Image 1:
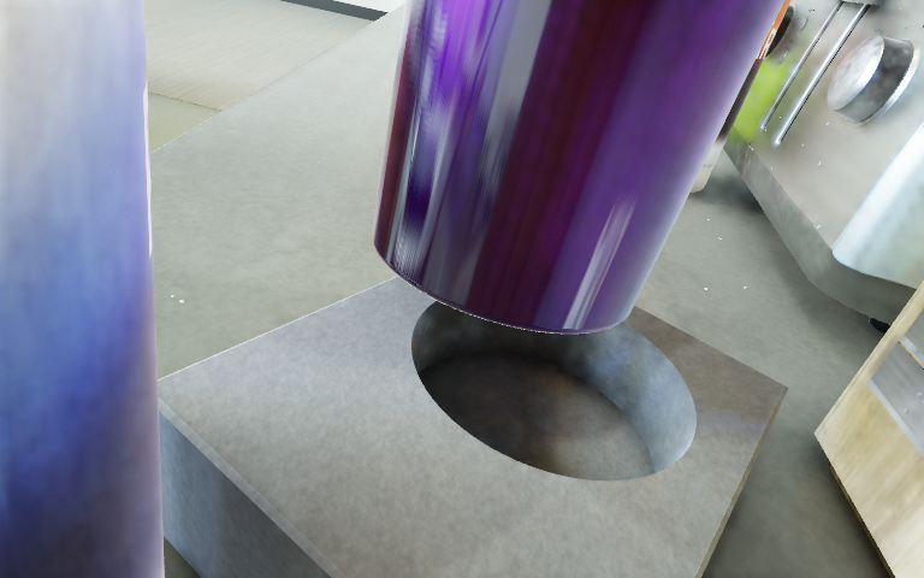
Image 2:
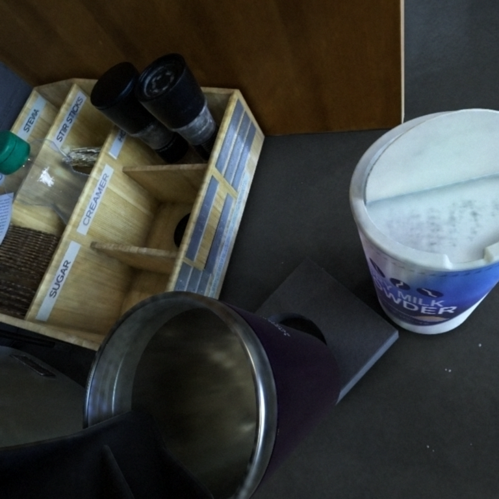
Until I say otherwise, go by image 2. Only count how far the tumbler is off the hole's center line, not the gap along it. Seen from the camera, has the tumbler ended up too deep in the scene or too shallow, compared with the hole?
Too shallow
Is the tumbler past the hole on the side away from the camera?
No
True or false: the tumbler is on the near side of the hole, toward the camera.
True
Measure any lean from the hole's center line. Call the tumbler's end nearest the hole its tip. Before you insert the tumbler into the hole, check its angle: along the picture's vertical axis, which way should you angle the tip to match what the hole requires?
Down
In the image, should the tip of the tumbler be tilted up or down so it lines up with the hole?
down
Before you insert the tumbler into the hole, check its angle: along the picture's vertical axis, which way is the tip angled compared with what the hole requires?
Up
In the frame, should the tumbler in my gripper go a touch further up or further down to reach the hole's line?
up
